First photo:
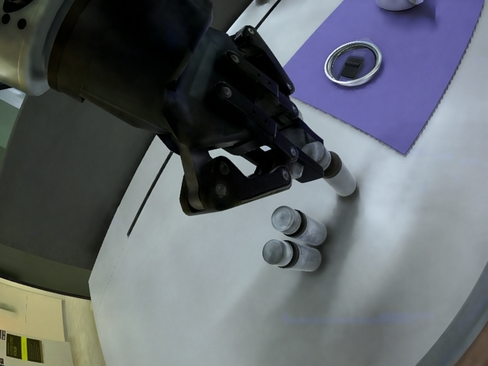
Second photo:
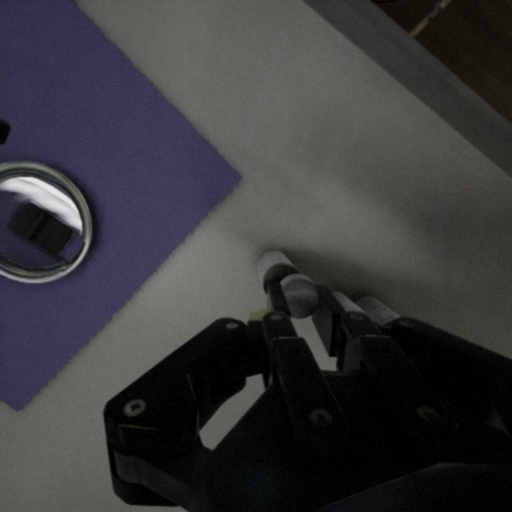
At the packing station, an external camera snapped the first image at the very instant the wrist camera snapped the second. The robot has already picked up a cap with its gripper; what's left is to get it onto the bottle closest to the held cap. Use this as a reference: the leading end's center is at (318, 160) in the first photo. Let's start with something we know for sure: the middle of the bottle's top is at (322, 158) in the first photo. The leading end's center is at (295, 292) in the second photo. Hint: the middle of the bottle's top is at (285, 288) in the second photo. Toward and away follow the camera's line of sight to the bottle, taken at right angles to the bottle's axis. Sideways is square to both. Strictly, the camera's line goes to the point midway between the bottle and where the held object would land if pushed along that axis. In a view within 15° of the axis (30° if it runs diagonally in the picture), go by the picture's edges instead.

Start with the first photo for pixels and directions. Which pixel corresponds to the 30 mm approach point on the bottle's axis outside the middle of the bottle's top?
(306, 141)
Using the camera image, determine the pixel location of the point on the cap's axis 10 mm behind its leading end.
(313, 154)
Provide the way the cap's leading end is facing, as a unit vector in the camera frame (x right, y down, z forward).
[0.63, 0.35, 0.69]
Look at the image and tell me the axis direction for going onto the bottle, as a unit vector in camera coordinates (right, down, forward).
[0.64, 0.35, 0.68]
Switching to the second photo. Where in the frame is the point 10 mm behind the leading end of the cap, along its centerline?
(299, 297)
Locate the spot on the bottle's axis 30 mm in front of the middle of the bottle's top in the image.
(295, 305)
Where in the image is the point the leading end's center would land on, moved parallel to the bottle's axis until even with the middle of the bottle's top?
(293, 289)
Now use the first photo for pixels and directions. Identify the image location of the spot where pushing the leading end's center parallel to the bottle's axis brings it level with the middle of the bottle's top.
(322, 163)
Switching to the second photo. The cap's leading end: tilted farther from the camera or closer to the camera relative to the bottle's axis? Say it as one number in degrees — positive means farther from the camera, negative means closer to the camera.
0.5
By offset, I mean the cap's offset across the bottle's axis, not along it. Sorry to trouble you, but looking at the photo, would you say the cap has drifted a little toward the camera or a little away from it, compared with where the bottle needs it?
away
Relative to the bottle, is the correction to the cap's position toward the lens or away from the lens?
Toward the lens
